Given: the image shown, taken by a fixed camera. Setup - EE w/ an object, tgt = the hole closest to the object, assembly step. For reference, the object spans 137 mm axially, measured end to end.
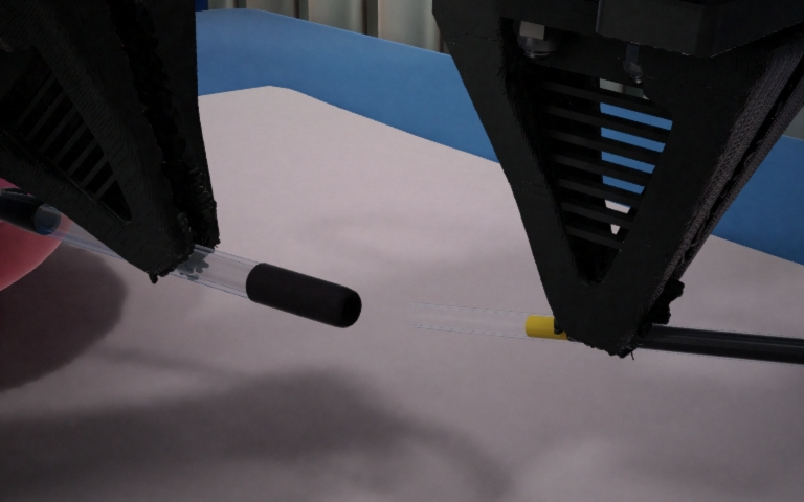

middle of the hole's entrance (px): (350, 309)
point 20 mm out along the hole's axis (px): (421, 334)
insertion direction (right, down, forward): [-0.79, -0.25, 0.55]
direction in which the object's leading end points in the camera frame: [-0.80, -0.05, 0.59]
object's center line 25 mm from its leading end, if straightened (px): (505, 346)
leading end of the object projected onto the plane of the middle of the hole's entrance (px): (372, 300)

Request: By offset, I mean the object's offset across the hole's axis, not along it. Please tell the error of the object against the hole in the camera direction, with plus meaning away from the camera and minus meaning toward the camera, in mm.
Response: +7.1 mm

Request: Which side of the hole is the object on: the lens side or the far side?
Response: the far side

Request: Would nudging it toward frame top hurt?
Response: Yes

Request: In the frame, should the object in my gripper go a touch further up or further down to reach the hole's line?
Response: down

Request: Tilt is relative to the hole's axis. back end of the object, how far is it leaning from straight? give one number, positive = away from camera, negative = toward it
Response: -4°

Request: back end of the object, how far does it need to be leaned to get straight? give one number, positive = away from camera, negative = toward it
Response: +4°

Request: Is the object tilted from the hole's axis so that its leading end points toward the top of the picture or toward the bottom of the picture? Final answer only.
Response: down

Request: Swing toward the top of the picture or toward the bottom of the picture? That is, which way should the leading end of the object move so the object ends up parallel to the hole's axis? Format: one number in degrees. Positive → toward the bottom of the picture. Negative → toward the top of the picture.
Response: -11
